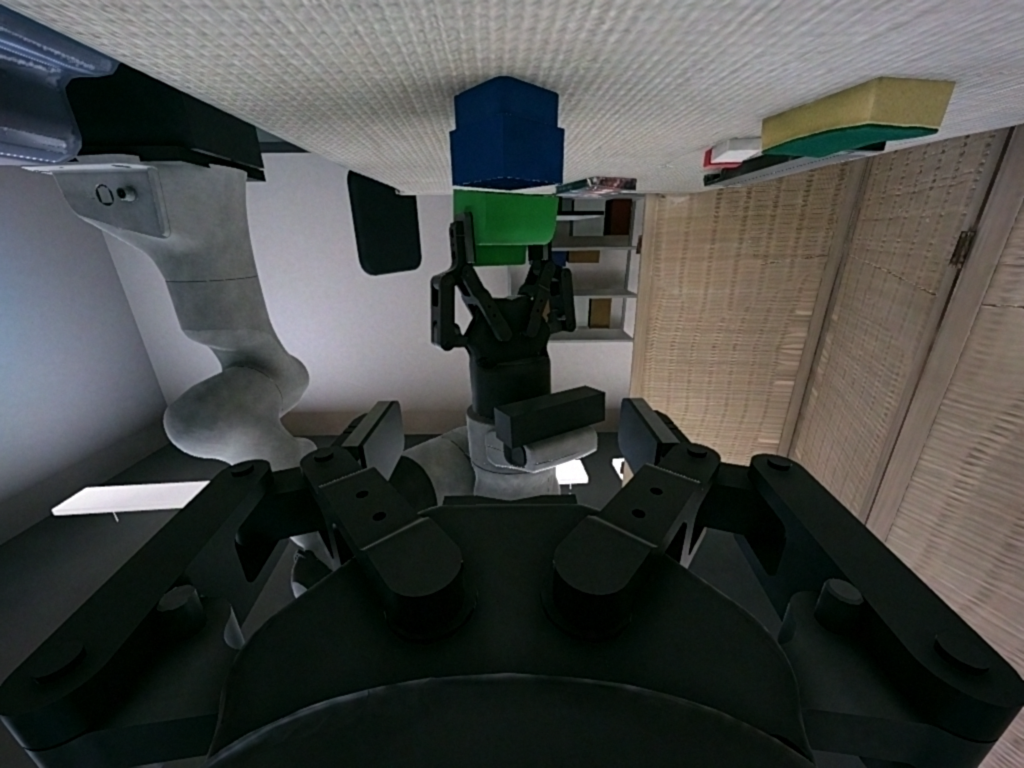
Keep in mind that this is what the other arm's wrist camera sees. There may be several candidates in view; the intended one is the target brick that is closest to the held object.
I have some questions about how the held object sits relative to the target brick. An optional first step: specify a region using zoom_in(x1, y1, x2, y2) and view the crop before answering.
zoom_in(390, 120, 600, 330)
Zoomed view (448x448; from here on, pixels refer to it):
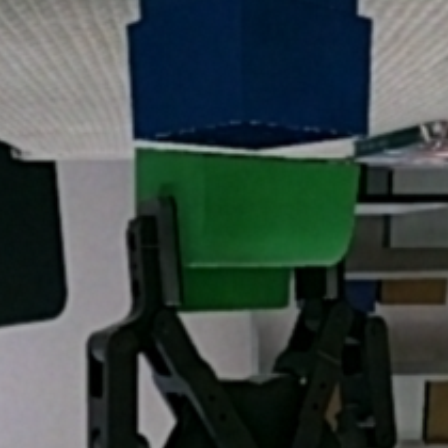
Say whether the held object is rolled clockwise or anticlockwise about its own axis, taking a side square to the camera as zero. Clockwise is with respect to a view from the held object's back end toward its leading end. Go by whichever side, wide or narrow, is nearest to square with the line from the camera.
clockwise
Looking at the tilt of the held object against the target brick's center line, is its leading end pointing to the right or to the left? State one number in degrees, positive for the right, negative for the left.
4
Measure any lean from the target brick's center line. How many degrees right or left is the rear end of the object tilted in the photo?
4° left.
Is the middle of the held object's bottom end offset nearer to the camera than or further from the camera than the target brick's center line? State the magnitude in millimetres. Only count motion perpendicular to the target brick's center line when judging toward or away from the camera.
Unclear from this view: probably between 14.0 mm nearer and 12.0 mm further. I'd look again from closer, or from another side.
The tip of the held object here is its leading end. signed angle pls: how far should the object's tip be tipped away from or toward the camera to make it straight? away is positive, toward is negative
+7°
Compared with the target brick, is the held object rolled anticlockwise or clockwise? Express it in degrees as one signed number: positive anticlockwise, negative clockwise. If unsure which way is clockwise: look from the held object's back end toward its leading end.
13
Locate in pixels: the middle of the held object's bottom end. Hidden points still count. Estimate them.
(244, 155)
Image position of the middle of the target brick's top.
(250, 138)
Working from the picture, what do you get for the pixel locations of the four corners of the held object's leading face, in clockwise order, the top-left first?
(134, 146), (273, 155), (361, 164), (206, 155)
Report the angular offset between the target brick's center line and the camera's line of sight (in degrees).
84°
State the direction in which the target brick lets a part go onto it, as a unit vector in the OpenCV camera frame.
[-0.01, -0.93, -0.36]
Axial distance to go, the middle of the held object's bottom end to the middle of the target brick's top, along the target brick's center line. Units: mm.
5.8 mm
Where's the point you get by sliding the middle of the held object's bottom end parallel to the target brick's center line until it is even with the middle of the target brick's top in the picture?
(244, 137)
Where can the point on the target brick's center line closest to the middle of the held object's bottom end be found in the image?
(250, 155)
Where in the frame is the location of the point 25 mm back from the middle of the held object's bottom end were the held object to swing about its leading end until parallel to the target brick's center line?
(245, 227)
